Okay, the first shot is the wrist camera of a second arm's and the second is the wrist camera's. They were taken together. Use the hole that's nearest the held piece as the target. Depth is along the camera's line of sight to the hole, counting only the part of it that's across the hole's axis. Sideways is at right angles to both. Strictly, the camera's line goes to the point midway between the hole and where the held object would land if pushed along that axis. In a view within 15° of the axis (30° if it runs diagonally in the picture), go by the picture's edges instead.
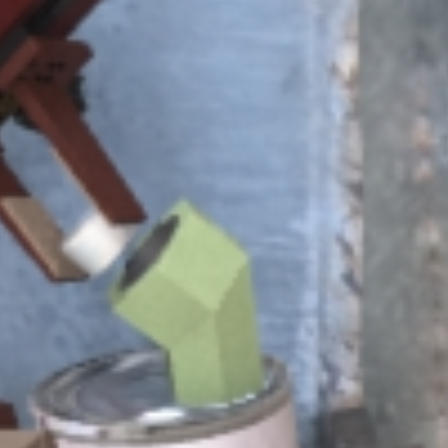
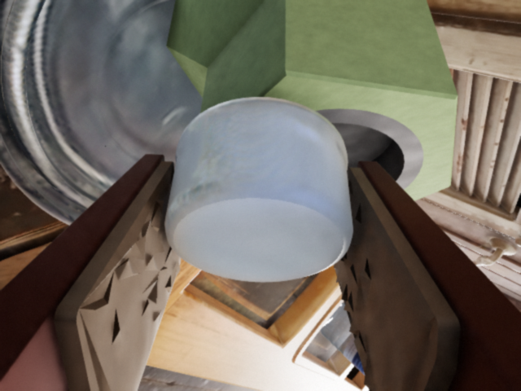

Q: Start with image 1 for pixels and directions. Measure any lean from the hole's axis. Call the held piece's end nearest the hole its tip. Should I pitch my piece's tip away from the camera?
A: Yes.
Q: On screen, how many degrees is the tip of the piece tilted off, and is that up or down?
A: 3°, down
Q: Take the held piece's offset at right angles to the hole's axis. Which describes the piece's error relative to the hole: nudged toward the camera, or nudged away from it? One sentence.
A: It's nudged away from the camera.
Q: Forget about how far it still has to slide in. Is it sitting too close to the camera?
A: No
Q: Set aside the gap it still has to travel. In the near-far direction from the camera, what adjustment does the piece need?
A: Move it nearer the camera.
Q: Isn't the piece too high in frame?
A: No
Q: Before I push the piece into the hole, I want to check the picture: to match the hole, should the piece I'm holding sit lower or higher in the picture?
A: higher
